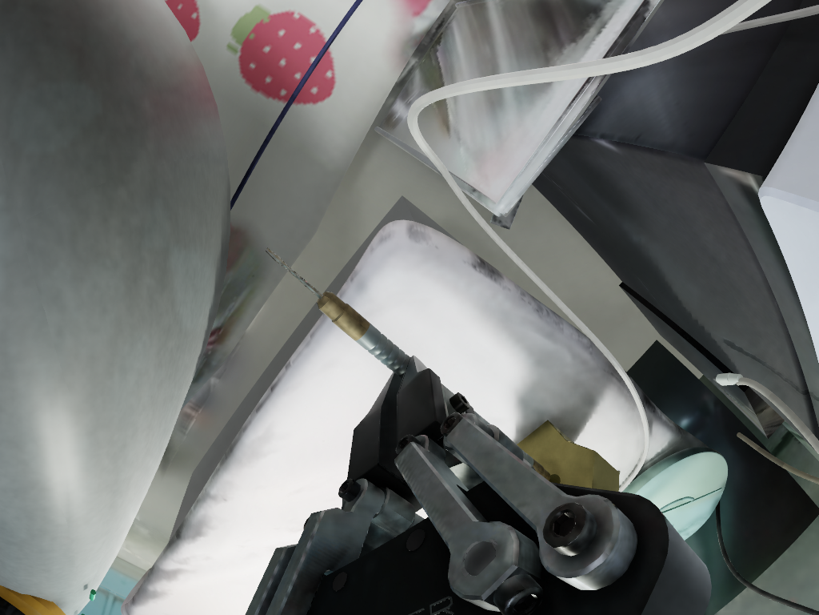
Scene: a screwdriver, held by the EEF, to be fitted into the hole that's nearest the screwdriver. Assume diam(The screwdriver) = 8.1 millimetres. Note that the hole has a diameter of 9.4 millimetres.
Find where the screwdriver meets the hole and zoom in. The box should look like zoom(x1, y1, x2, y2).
zoom(490, 440, 590, 540)
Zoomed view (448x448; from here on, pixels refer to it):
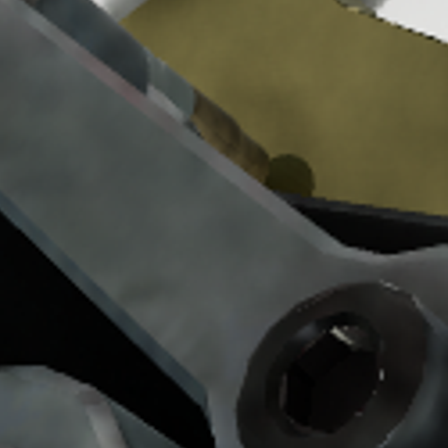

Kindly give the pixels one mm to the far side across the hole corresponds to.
6.8

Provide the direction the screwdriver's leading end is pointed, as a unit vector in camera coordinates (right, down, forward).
[0.69, 0.63, 0.36]

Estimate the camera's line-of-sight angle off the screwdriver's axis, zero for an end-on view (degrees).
40

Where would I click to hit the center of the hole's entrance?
(277, 193)

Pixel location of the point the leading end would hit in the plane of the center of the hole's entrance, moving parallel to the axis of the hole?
(257, 183)

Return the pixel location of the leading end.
(246, 176)

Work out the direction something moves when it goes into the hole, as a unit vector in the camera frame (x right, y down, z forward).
[0.71, 0.60, 0.37]

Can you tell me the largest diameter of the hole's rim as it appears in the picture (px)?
87

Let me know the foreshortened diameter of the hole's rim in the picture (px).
65

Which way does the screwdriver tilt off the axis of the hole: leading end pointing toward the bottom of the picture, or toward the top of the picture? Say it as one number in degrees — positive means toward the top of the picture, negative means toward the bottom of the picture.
-2

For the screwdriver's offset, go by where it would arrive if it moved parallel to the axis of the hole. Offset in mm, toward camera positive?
-3 mm
